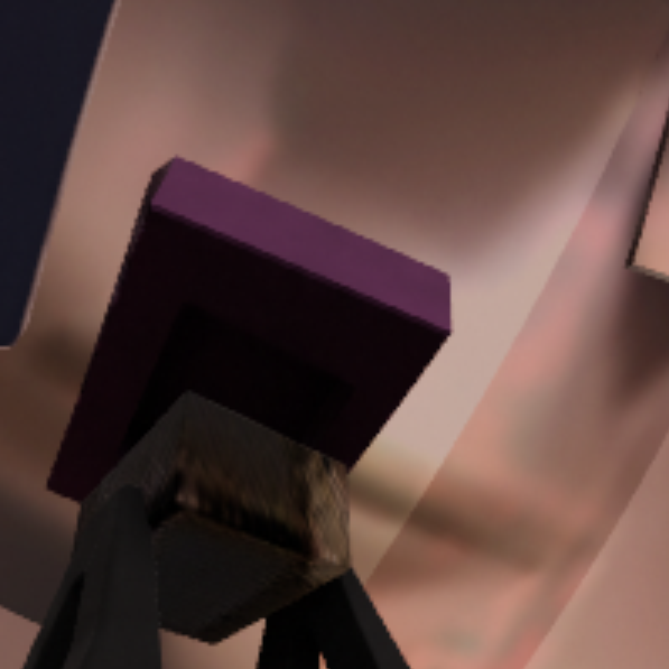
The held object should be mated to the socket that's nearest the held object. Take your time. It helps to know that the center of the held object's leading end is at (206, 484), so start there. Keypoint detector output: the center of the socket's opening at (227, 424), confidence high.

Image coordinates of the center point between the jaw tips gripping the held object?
(215, 527)
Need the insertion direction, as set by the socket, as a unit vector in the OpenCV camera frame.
[0.22, -0.54, 0.81]
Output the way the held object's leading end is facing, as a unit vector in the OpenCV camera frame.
[0.10, -0.68, 0.73]
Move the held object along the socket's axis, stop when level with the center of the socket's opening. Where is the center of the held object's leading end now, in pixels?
(224, 421)
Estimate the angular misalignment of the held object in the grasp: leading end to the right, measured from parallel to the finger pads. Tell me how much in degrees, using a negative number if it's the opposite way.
1.7
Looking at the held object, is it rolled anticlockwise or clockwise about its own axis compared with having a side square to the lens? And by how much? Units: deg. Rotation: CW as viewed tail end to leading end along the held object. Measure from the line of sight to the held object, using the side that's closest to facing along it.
Clockwise, 26.5°
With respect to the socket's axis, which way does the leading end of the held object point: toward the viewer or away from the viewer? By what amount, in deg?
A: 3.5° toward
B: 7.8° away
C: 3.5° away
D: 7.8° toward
D
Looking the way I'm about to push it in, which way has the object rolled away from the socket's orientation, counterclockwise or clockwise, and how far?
Clockwise, 10.9°.
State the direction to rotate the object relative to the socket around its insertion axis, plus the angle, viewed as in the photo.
counterclockwise, 10.9°
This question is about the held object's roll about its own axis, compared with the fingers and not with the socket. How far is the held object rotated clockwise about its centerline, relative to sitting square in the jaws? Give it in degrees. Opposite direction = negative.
0.4
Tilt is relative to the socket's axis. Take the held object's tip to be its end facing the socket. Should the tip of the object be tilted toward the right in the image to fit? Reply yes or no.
yes
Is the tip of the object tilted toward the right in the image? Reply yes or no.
no
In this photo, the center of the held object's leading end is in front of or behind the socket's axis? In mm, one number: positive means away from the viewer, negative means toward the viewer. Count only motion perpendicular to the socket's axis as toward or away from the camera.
-0.4
